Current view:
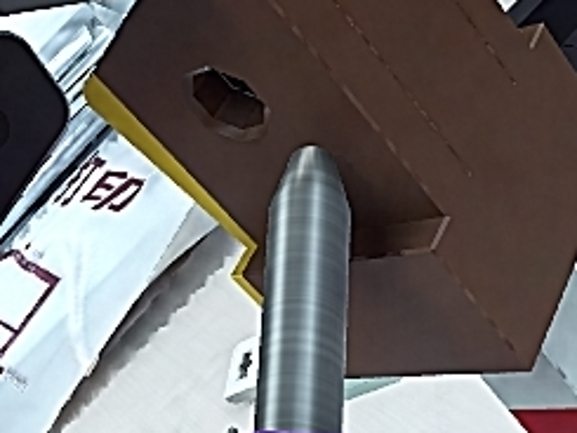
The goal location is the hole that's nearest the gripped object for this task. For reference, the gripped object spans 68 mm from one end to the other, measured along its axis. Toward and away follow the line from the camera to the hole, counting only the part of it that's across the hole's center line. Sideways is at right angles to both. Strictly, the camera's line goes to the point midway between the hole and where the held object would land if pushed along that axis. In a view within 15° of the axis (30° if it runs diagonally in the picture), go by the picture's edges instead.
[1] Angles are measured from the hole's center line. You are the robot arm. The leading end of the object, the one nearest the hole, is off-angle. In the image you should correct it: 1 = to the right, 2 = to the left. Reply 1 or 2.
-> 1

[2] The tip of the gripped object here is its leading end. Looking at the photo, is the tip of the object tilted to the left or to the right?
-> To the left.

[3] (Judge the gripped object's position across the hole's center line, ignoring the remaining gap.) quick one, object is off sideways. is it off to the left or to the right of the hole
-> to the right

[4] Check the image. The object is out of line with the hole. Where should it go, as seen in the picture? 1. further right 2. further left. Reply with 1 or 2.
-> 2
